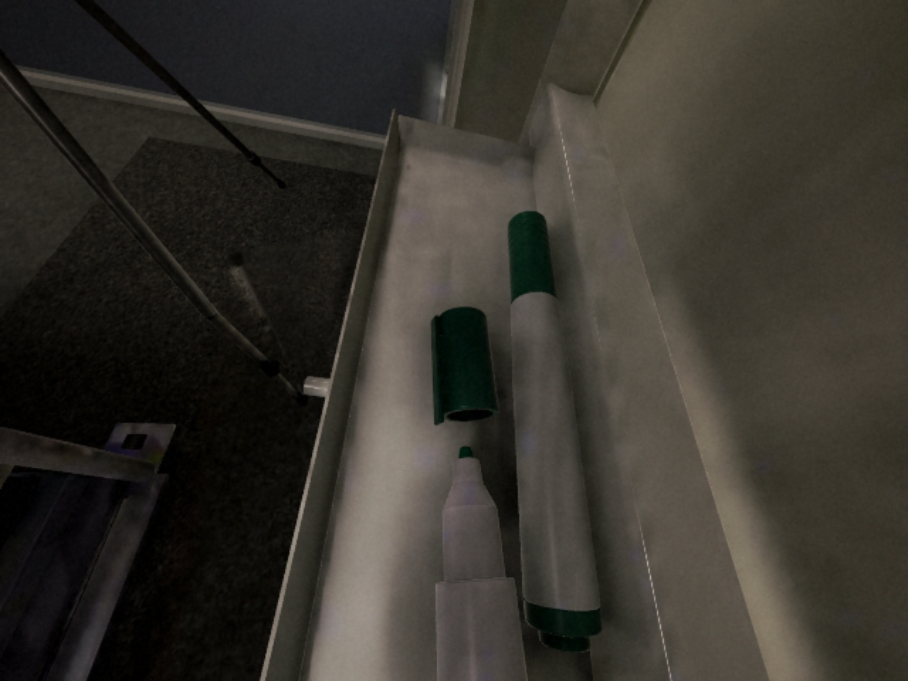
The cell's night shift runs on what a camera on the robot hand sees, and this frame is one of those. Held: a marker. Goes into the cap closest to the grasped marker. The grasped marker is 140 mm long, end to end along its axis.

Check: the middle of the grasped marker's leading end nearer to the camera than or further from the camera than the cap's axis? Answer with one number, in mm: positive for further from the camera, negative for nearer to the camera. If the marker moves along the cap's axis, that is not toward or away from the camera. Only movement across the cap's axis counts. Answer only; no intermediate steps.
-2.3
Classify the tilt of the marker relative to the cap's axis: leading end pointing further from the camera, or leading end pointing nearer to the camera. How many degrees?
further, 11 deg
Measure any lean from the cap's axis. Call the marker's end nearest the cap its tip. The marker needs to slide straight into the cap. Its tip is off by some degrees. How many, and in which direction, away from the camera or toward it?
11 degrees, away from the camera.
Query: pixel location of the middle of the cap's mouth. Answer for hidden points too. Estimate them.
(469,415)
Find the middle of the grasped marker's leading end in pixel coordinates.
(465,446)
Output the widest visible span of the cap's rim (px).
46 px
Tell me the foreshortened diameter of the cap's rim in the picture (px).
11 px
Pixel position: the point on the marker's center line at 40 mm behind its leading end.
(479,641)
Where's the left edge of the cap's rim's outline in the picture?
(446,417)
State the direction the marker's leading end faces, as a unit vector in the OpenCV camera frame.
[-0.05, -0.79, 0.61]
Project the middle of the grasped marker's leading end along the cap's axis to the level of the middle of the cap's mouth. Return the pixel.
(462,414)
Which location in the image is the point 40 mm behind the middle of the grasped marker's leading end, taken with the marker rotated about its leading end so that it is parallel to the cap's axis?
(478,632)
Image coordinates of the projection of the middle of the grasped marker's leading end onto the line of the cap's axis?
(472,447)
